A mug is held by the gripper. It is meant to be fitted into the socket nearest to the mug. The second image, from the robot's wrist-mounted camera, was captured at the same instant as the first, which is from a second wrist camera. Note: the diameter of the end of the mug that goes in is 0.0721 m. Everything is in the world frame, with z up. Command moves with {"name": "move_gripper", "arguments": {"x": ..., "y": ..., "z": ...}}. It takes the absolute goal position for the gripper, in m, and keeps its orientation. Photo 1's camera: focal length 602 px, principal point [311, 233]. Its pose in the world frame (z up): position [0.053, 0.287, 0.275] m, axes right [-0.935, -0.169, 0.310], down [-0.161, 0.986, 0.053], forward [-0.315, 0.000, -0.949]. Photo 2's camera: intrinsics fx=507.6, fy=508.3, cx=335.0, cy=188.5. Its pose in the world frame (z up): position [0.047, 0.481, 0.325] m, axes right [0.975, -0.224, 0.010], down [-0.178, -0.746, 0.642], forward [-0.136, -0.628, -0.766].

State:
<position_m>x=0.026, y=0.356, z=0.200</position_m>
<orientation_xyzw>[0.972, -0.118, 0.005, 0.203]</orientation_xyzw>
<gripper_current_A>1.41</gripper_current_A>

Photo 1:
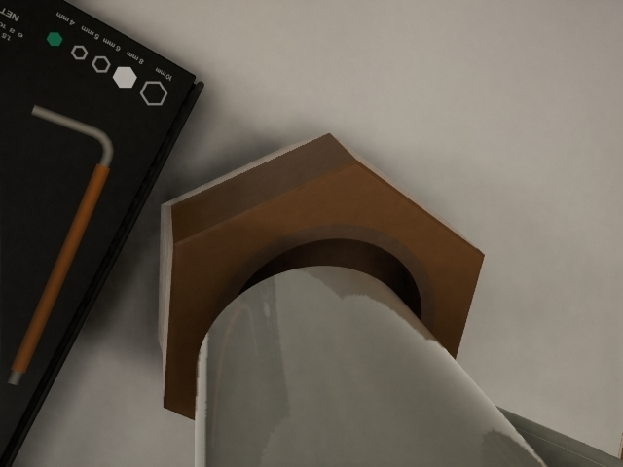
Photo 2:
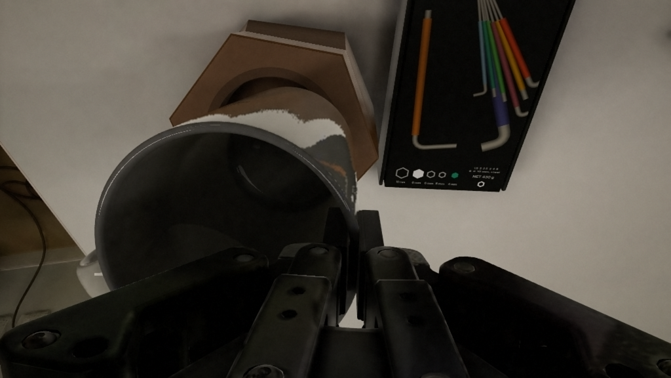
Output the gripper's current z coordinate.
0.200

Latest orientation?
[0.972, -0.118, 0.005, 0.203]

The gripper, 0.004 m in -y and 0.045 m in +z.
{"name": "move_gripper", "arguments": {"x": 0.026, "y": 0.352, "z": 0.245}}
